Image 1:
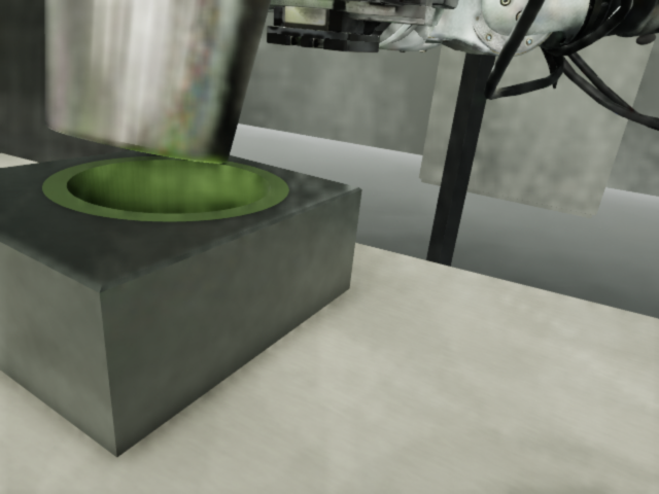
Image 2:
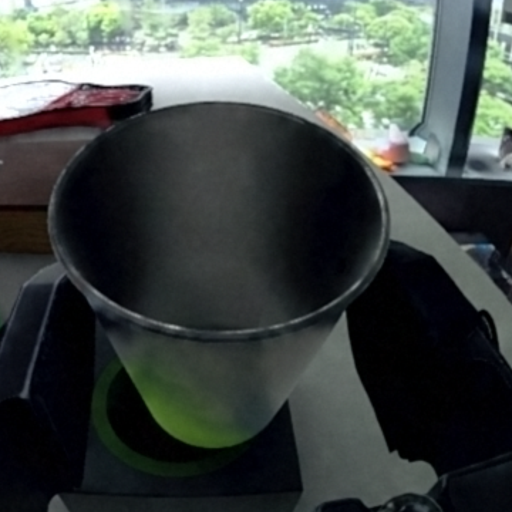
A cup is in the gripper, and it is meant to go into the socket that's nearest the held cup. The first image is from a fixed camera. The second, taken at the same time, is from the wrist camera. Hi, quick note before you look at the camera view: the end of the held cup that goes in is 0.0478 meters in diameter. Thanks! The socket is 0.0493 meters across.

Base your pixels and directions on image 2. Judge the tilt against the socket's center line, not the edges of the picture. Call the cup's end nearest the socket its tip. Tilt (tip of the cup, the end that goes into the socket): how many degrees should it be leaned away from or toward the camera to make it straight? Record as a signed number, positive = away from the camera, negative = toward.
-13°
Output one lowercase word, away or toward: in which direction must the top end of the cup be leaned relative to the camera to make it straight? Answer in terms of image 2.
away
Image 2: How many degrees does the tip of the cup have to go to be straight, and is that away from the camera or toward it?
13°, toward the camera
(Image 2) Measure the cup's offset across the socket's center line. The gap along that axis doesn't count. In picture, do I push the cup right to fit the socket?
No
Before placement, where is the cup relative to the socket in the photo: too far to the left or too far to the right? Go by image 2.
It's too far to the right.
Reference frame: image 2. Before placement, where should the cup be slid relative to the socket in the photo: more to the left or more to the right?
It should be slid more to the left.
